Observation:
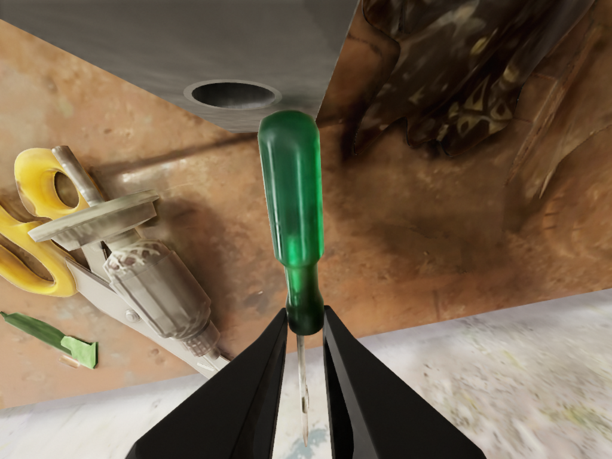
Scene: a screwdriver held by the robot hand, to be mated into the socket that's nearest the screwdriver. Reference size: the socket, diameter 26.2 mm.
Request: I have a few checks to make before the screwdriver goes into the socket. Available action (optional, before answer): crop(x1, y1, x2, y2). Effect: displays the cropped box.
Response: crop(170, 0, 480, 310)
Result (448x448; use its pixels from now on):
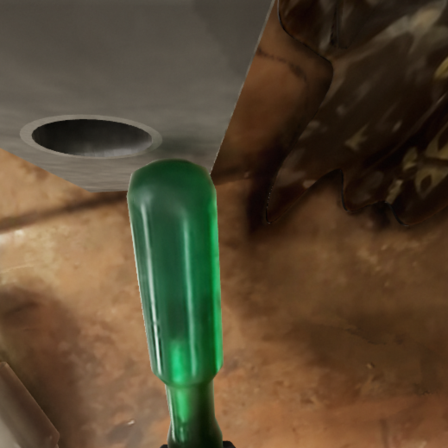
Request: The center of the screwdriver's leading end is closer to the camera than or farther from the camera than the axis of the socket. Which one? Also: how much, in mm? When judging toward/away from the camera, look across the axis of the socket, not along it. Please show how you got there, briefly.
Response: Leading end at (168, 160), socket at (95, 141)
Gap along the axis ≈ 3.1 mm
Pushed straight in, it lands at (167, 147)
Its miss has a component of 6.2 px farther from the camera
Scale that way ≈ 1.29 px/mm
Offset = 6.2 / 1.29 = 4.8 mm
Final answer: farther, 4.8 mm
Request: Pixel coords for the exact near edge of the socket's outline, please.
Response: (85, 119)
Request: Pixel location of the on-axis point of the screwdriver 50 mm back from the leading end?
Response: (184, 342)
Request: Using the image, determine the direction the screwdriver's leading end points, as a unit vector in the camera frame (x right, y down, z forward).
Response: [-0.07, -0.95, -0.31]
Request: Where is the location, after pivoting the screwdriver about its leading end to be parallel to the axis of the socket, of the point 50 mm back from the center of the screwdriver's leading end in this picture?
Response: (181, 343)
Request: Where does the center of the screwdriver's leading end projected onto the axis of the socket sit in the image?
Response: (97, 156)
